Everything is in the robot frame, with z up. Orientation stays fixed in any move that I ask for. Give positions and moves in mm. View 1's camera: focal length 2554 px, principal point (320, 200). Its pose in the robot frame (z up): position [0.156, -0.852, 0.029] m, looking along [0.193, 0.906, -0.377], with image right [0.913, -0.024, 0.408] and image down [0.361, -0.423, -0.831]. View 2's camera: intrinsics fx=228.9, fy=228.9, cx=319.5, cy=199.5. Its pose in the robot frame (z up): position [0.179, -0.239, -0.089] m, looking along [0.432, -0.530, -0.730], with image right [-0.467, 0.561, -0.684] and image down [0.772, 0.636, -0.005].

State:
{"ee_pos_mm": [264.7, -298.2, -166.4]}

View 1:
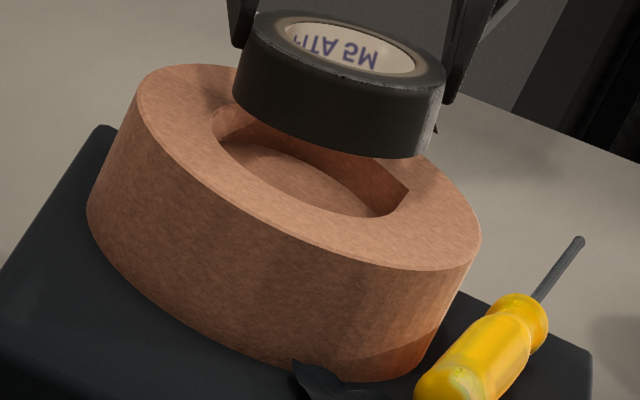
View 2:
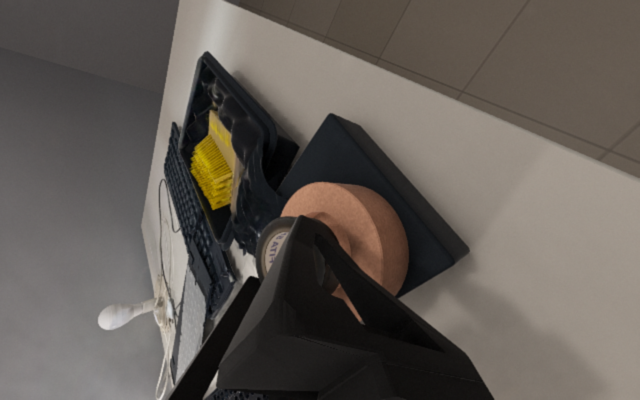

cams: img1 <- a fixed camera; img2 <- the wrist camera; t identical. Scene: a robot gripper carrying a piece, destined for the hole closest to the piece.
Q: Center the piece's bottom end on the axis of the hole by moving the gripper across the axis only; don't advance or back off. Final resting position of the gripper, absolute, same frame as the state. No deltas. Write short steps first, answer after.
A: Now at [264.7, -298.2, -166.4]
Move by [-1.4, -2.6, 0.0]
x: 264.7 - 1.4 = 263.3
y: -298.2 - 2.6 = -300.8
z: -166.4 + 0.0 = -166.4
Final answer: [263.3, -300.8, -166.4]
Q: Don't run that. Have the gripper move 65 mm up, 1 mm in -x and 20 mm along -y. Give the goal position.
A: [263.7, -318.2, -101.4]
